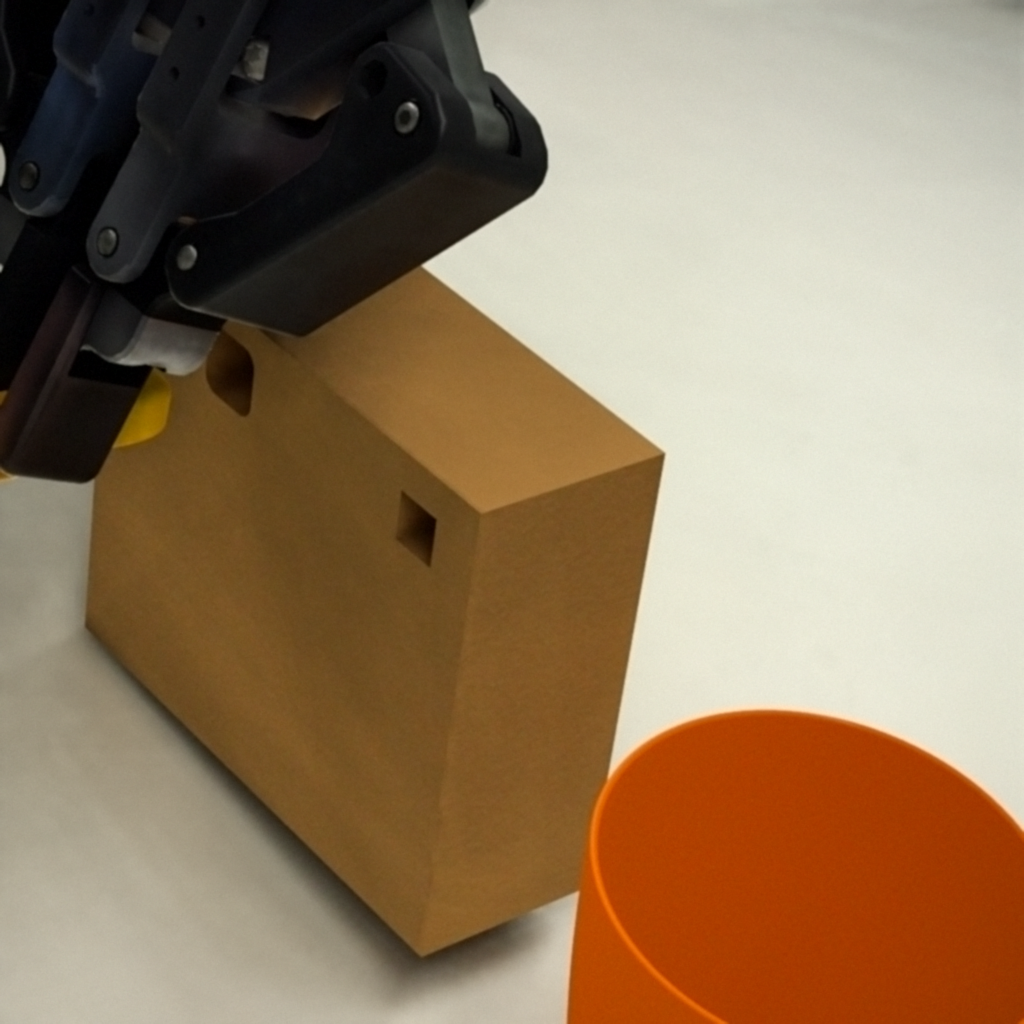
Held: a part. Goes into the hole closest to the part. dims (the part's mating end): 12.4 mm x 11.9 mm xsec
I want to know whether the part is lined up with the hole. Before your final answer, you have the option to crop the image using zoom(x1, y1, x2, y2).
zoom(140, 300, 320, 480)
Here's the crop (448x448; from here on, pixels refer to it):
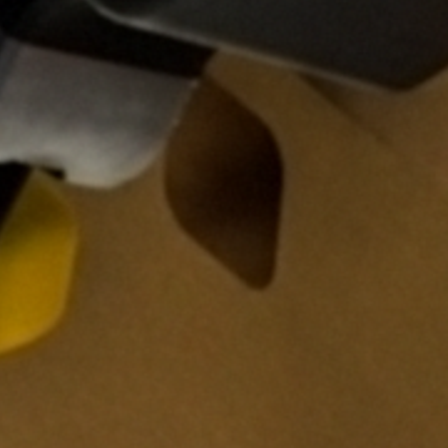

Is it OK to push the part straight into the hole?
No. Turn the part 6.1° counterclockwise, as seen from its tail end. Then guide it straight in.
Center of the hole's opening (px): (222, 176)
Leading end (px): (40, 230)
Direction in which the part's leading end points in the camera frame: [0.77, -0.25, 0.59]
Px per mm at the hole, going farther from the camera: 7.2
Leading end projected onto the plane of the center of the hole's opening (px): (221, 179)
